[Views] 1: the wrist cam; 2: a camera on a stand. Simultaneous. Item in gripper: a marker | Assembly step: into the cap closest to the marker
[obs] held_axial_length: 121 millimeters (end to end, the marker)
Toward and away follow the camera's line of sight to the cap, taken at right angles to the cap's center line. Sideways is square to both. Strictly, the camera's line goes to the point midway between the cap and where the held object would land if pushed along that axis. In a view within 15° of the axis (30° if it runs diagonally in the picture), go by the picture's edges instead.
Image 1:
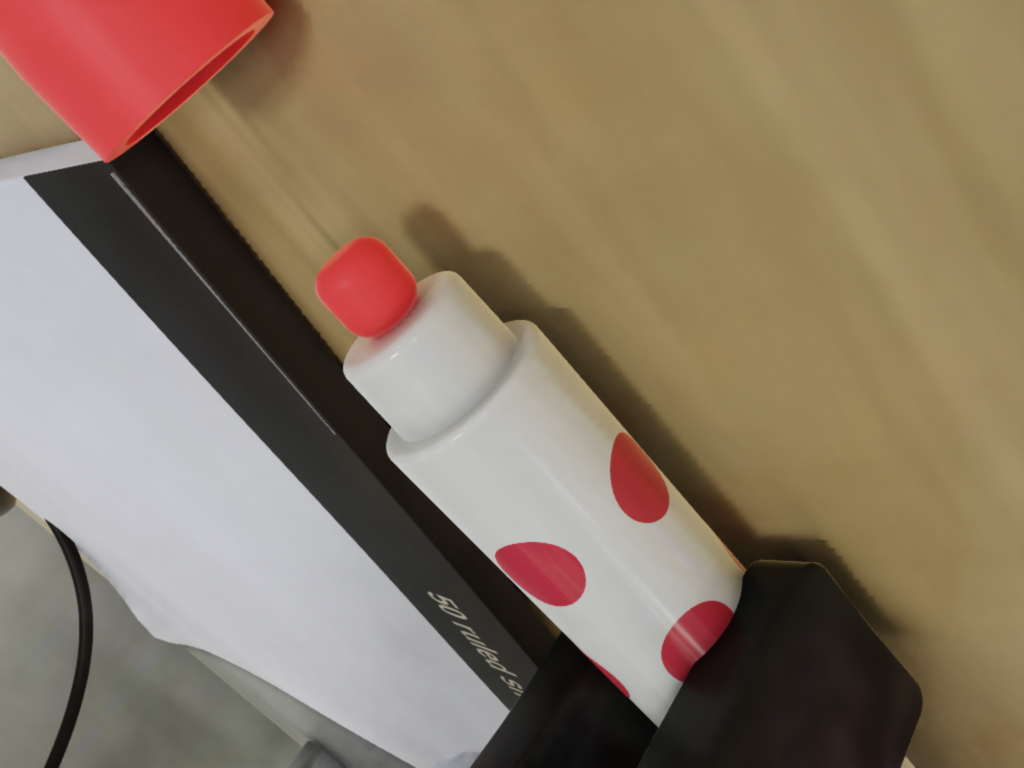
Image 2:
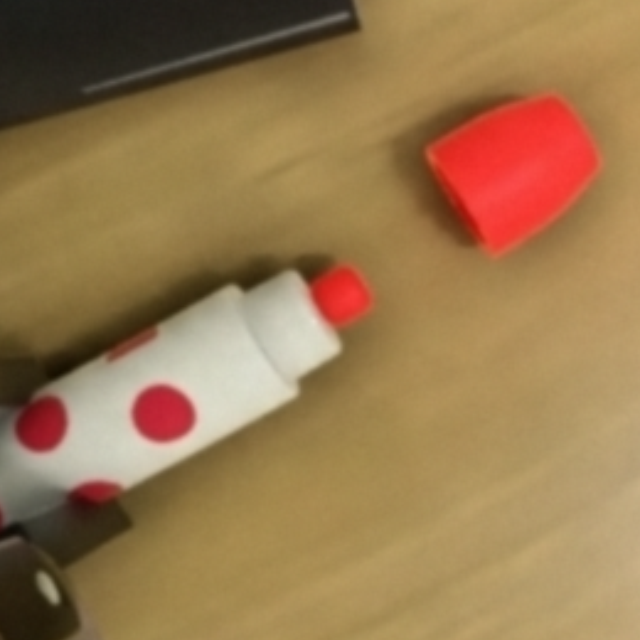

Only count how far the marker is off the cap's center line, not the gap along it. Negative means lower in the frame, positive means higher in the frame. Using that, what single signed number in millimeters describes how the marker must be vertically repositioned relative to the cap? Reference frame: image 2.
+2 mm
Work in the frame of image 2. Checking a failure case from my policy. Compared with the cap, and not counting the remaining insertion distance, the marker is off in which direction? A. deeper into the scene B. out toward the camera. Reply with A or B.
B
